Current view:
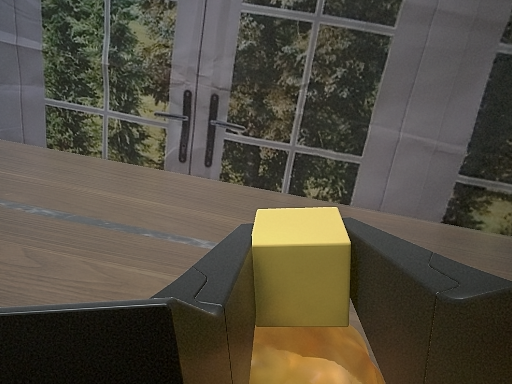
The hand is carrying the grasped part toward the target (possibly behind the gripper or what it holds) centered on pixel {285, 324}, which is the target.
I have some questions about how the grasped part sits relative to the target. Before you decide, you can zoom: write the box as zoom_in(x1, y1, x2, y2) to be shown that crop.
zoom_in(190, 174, 400, 384)
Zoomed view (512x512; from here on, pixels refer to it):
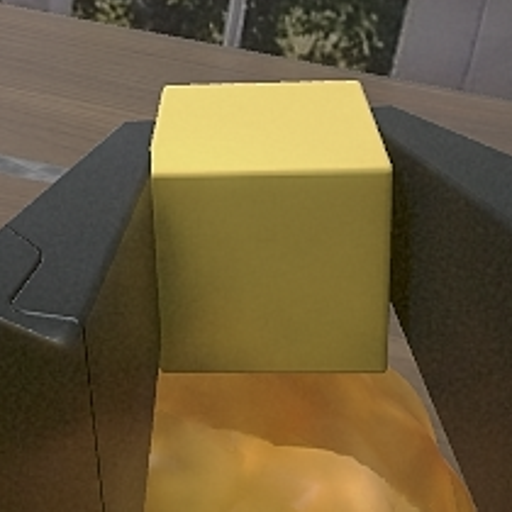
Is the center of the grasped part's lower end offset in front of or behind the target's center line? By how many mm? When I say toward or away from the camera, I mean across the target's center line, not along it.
3.0 mm behind
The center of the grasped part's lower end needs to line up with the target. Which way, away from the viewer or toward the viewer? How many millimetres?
3.0 mm toward
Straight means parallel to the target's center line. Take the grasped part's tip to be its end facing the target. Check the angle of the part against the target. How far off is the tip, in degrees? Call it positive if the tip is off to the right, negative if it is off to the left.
+12°
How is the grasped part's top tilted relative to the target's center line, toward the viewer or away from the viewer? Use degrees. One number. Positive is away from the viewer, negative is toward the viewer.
-5
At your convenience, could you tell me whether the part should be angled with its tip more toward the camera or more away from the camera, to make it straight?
Toward
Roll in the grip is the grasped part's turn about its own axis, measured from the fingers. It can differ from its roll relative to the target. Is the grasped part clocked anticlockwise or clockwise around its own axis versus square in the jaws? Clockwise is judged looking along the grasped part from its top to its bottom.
Clockwise
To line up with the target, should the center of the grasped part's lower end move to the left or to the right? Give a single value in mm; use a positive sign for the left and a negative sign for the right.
2.6
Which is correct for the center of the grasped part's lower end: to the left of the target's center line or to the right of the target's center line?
Right
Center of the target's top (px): (233, 365)
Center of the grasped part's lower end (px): (268, 308)
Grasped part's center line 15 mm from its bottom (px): (265, 196)
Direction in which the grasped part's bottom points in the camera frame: [0.06, 0.95, 0.31]
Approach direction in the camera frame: [-0.16, 0.95, 0.28]
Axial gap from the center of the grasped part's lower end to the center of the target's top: 6.9 mm
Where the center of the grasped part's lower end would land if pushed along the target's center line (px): (257, 357)
